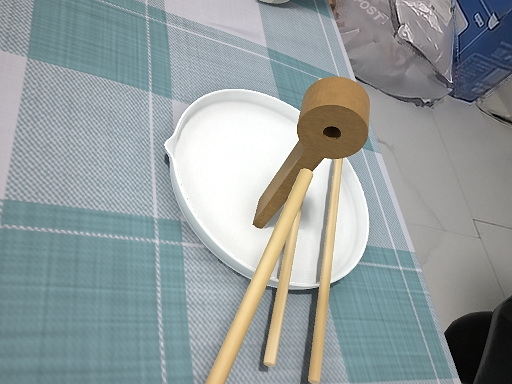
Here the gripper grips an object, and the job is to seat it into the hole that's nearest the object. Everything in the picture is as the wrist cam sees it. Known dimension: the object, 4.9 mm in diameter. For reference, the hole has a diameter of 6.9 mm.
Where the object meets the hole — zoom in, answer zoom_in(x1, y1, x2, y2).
zoom_in(200, 80, 360, 240)
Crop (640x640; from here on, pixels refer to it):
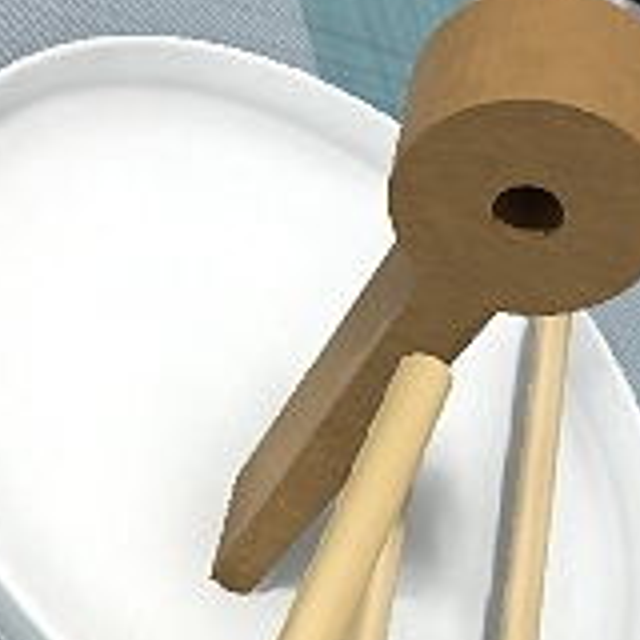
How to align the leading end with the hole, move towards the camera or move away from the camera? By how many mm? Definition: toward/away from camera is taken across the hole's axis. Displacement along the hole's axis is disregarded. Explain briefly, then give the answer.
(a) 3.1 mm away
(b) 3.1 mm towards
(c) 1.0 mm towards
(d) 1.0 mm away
Leading end at [428, 368], hole at [527, 213]
Gap along the axis ≈ 26.2 mm
Pushed straight in, it lands at [462, 178]
Its miss has a component of 25.4 px towards the camera
Scale that way ≈ 8.08 px/mm
Offset = 25.4 / 8.08 = 3.1 mm
=> a
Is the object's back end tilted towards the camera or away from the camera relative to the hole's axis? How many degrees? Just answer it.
13° away
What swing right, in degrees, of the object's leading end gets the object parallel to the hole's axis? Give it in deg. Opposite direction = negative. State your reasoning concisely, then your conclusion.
Leading end at [428, 368]
20 mm back along its center line: [345, 559]
If it were straight, that would be at [397, 542]
The difference has a component of 50.1 px left
At about 12.39 px/mm, that's 50.1 / 12.39 = 4.0 mm
Its back end leans asin(4.0 / 20) = 12° that way, so its leading end points right
=> -12
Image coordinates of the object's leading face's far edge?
[428, 383]
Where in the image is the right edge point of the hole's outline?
[563, 218]
